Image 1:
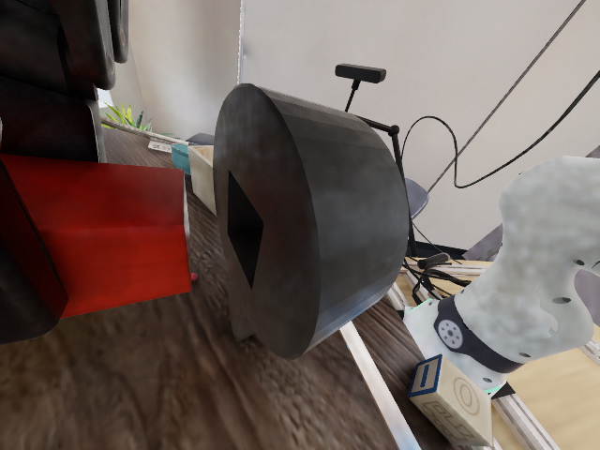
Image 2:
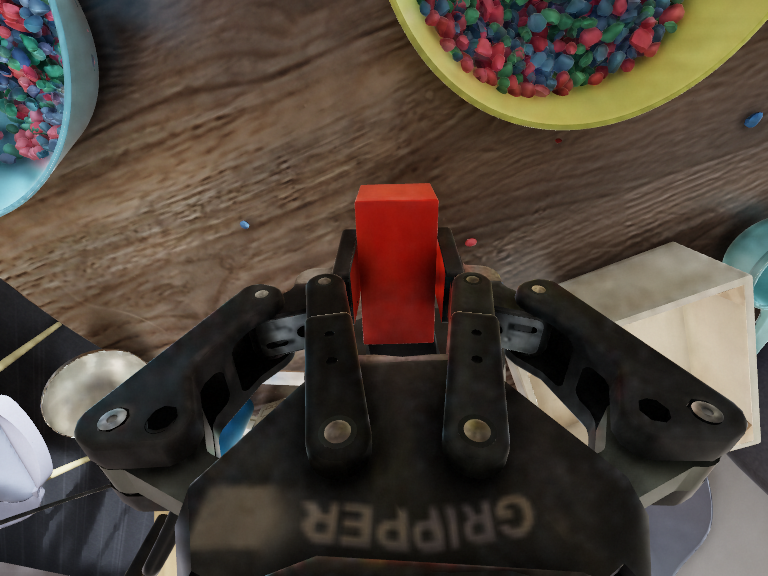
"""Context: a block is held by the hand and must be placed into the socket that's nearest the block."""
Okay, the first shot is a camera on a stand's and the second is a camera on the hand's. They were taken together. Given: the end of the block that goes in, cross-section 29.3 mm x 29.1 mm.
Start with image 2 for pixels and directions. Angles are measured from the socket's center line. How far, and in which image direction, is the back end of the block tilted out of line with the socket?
7° to the right
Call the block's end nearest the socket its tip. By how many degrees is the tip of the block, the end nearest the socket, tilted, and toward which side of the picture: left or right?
7° to the left
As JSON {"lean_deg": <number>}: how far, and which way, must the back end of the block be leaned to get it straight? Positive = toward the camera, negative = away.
{"lean_deg": -2}
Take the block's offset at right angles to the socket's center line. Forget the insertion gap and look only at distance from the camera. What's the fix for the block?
Move it away from the camera.
